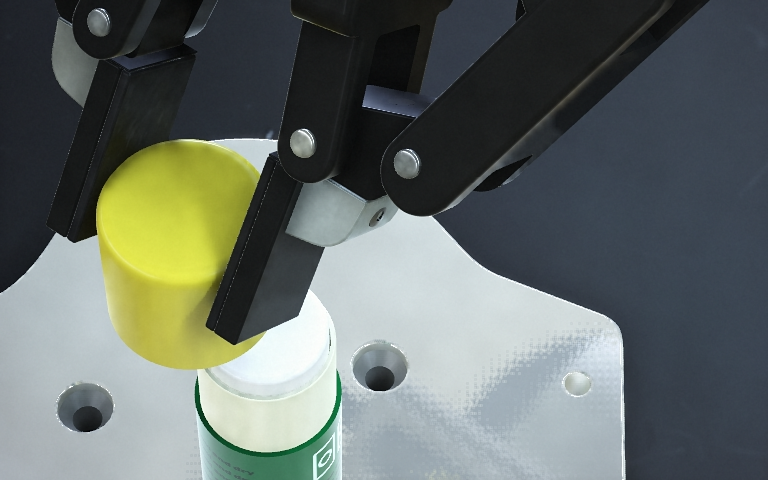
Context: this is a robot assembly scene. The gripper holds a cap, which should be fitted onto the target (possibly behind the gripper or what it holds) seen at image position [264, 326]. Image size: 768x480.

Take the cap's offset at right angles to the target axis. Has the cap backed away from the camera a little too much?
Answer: No
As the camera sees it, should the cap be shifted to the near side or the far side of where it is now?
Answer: the far side
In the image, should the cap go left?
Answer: No
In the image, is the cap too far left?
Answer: Yes
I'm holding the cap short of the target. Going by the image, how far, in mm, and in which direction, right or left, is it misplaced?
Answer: 13.0 mm, left
